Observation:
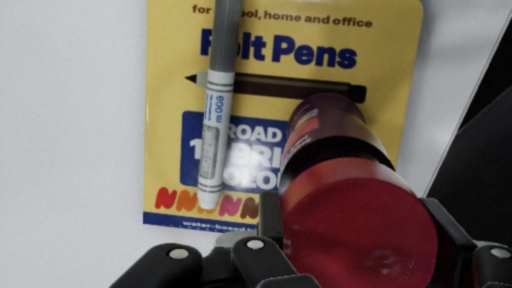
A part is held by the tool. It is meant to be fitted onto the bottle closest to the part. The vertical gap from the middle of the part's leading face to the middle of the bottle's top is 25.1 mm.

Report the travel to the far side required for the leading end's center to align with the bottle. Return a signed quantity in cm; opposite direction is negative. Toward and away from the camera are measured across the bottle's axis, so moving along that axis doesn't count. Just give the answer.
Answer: 0.33
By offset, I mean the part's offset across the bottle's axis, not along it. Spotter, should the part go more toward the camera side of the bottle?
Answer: No
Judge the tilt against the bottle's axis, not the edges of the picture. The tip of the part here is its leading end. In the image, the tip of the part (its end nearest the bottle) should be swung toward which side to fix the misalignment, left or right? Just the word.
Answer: right
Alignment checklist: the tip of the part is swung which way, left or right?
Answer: left
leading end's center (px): (346, 226)
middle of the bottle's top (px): (340, 204)
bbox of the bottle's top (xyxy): [286, 154, 394, 252]
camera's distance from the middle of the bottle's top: 19.0 cm
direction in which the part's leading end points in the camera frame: [0.03, -0.27, 0.96]
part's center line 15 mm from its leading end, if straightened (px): (350, 248)
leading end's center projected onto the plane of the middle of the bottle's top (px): (340, 196)
